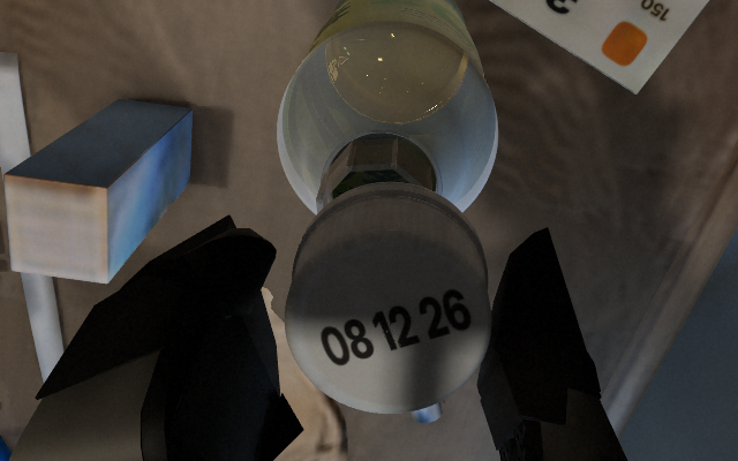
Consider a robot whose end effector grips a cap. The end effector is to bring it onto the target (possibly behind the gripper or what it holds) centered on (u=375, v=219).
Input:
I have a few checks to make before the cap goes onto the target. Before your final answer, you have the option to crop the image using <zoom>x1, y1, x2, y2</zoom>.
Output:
<zoom>210, 70, 590, 450</zoom>
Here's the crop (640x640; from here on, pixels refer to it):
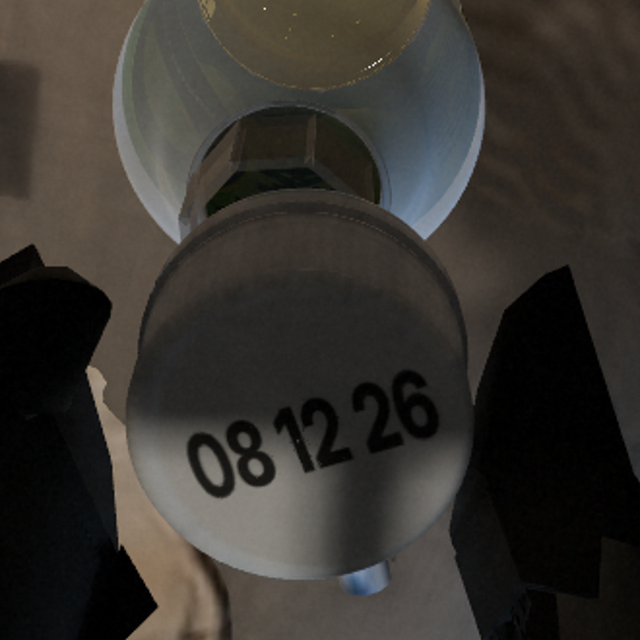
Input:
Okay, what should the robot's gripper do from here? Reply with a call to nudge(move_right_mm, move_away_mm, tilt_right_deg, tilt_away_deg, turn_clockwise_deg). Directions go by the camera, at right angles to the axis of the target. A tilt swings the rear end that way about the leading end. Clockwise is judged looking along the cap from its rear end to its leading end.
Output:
nudge(-3.7, 5.7, 0, 3, 0)
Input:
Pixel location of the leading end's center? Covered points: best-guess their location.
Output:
(303, 336)
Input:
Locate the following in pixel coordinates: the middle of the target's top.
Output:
(278, 251)
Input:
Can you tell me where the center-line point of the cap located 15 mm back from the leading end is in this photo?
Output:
(300, 406)
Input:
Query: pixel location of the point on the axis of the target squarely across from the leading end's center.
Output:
(263, 381)
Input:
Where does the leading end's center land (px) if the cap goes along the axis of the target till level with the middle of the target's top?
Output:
(310, 212)
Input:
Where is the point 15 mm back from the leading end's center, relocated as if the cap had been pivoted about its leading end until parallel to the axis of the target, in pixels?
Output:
(299, 414)
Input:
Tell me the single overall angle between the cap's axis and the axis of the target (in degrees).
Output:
3
